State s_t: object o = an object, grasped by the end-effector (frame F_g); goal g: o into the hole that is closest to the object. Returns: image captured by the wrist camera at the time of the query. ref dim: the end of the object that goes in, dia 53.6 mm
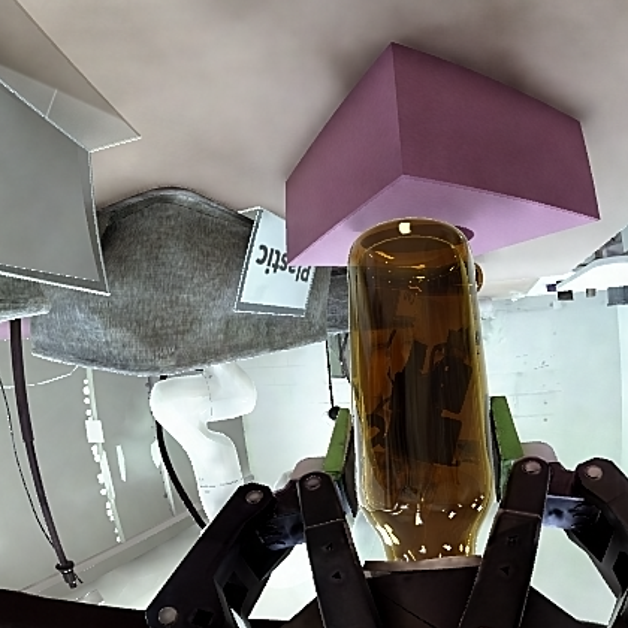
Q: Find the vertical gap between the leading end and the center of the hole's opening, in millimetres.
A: 9 mm
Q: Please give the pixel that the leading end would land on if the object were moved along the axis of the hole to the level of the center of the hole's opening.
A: (407, 224)
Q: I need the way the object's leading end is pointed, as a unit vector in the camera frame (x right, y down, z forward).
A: [-0.07, -0.96, 0.28]
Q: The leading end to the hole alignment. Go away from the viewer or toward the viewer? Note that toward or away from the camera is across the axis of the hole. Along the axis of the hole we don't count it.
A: Away
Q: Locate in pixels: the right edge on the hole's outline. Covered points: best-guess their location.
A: (473, 236)
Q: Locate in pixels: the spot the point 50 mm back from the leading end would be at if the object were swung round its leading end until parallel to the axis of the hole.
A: (418, 360)
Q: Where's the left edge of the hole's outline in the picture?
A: (360, 245)
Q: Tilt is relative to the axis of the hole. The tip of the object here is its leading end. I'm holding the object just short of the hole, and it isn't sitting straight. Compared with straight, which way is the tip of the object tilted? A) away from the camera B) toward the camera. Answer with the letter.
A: A
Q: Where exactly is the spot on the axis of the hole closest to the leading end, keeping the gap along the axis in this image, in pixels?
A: (418, 257)
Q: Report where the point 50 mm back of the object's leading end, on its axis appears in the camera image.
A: (417, 358)
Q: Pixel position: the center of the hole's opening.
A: (417, 240)
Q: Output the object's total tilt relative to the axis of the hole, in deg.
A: 15°
